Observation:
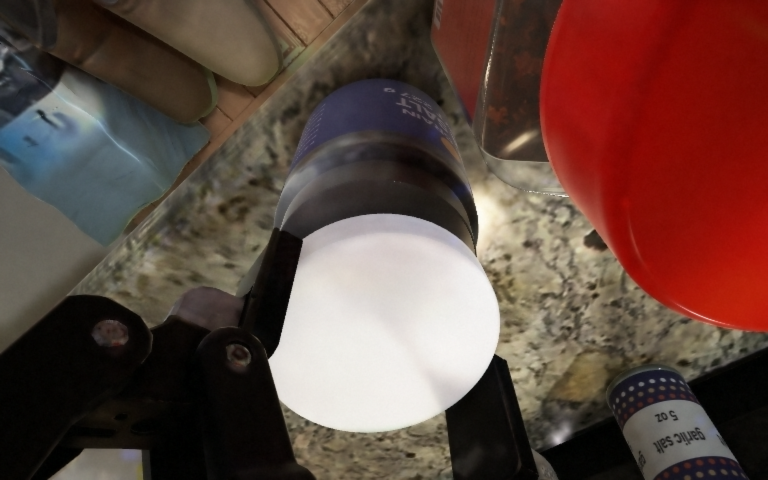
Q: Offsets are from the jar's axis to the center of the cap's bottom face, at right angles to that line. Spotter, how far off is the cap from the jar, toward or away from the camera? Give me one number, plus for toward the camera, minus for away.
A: -11 mm
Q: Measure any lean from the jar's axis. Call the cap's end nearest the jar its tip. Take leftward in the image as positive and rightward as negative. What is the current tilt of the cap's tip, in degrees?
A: 5°
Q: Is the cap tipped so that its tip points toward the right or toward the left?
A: Its tip points toward the left.
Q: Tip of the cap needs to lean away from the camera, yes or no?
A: No
